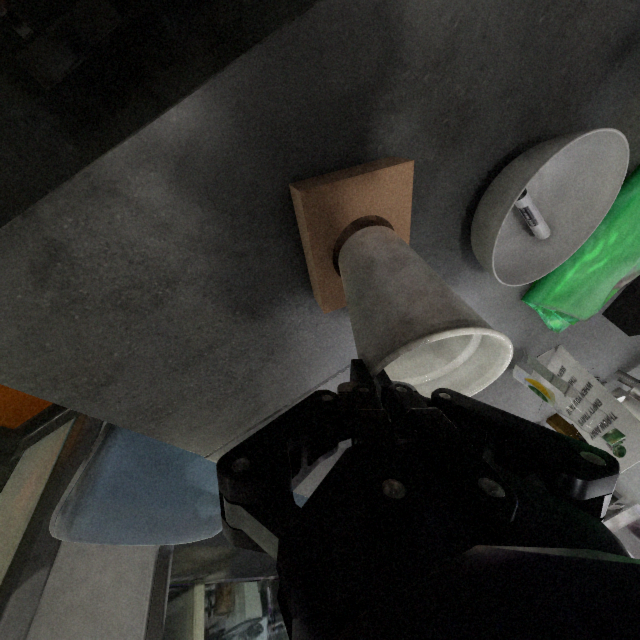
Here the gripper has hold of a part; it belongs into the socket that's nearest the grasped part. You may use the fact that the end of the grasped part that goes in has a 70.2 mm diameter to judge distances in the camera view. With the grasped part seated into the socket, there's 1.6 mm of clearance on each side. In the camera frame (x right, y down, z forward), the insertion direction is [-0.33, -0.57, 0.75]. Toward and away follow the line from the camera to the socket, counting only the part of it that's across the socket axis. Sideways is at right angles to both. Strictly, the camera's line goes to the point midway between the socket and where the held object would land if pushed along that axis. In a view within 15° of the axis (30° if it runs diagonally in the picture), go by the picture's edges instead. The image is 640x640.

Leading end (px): (369, 255)
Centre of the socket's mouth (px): (365, 251)
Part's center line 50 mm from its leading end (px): (385, 285)
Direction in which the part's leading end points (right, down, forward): [-0.14, -0.70, 0.70]
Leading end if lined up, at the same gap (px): (369, 255)
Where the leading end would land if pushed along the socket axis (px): (364, 251)
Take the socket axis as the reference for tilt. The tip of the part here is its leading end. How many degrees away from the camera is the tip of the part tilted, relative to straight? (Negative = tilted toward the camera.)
3°
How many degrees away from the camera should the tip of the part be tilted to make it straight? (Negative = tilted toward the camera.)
-3°
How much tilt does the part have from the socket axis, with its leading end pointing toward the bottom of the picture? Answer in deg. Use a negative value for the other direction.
-13
